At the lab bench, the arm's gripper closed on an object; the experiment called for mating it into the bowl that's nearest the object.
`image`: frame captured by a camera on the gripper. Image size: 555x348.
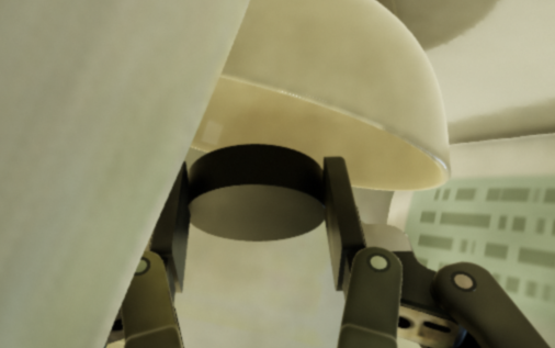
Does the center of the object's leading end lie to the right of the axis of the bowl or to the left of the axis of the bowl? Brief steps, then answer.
Leading end at (255, 179), bowl at (245, 137)
Gap along the axis ≈ 13.9 mm
Pushed straight in, it lands at (264, 142)
Its miss has a component of 19.9 px right
Scale that way ≈ 2.73 px/mm
Offset = 19.9 / 2.73 = 7.3 mm
=> Right

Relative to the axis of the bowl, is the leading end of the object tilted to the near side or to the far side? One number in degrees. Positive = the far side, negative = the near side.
23

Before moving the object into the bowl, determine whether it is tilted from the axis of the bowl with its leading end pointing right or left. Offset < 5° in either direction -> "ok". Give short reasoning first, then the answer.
Leading end at (255, 179)
10 mm back along its center line: (255, 204)
If it were straight, that would be at (248, 205)
The difference has a component of 6.0 px right
At about 2.81 px/mm, that's 6.0 / 2.81 = 2.1 mm
Its tail end leans asin(2.1 / 10) = 12° that way, so its leading end points left
=> Left
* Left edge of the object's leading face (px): (187, 174)
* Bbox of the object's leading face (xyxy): [188, 143, 323, 207]
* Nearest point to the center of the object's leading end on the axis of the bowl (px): (235, 173)
